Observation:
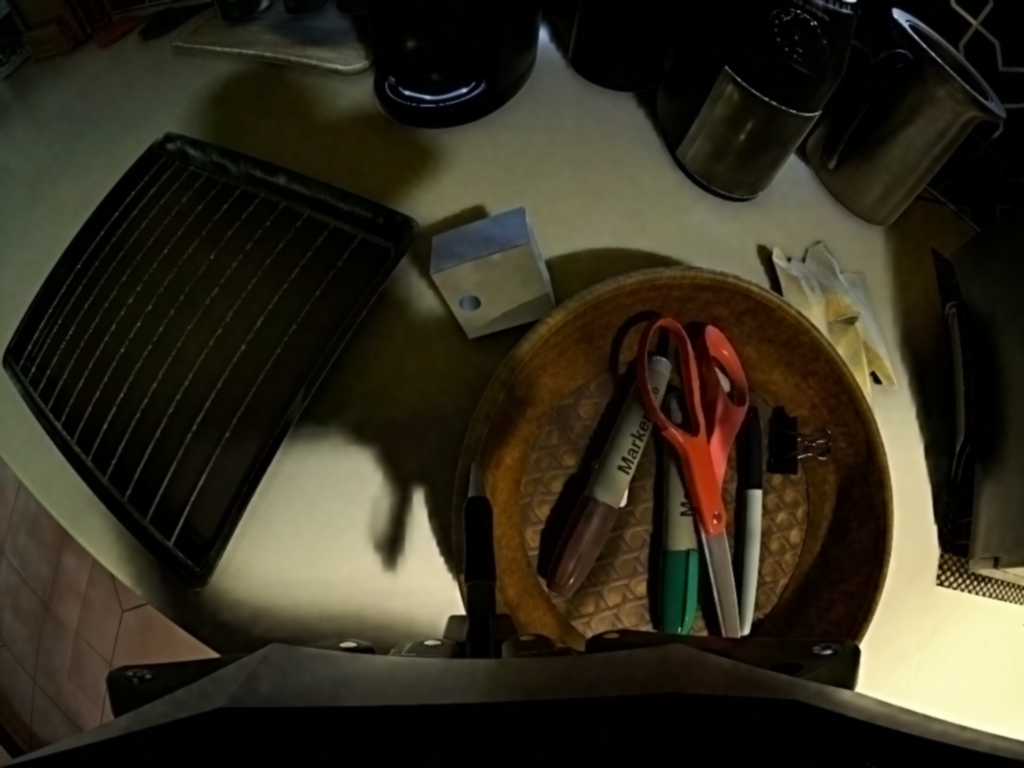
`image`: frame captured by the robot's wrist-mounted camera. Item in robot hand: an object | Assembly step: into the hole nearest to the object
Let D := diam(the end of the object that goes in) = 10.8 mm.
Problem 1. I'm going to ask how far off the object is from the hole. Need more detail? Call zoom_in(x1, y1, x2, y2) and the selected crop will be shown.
zoom_in(290, 220, 720, 650)
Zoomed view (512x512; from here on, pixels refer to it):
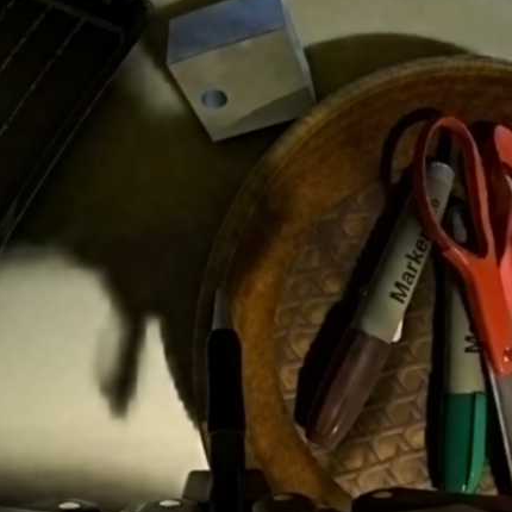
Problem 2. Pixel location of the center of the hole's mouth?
(214, 99)
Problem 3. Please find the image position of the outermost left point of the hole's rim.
(201, 99)
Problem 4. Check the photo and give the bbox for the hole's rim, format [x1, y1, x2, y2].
[201, 89, 227, 108]
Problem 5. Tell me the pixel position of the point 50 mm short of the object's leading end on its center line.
(226, 441)
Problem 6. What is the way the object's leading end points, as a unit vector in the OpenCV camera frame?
[-0.06, -0.76, 0.64]
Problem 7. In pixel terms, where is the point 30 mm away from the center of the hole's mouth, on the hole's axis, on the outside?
(215, 151)
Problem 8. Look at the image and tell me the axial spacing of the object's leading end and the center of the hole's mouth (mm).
95.2 mm
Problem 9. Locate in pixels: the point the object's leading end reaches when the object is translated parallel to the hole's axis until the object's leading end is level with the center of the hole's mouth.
(215, 87)
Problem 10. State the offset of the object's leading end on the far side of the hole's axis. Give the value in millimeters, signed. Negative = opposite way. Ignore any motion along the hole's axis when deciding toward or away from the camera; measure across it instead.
-7.2
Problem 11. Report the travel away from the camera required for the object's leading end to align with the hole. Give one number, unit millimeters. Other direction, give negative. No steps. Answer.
7.2
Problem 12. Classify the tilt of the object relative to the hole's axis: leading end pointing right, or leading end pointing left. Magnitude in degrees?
right, 1°
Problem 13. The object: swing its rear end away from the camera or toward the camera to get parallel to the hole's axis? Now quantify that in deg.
away, 4°
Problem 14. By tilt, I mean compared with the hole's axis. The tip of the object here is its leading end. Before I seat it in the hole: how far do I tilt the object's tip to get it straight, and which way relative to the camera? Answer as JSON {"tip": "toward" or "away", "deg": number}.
{"tip": "toward", "deg": 4}
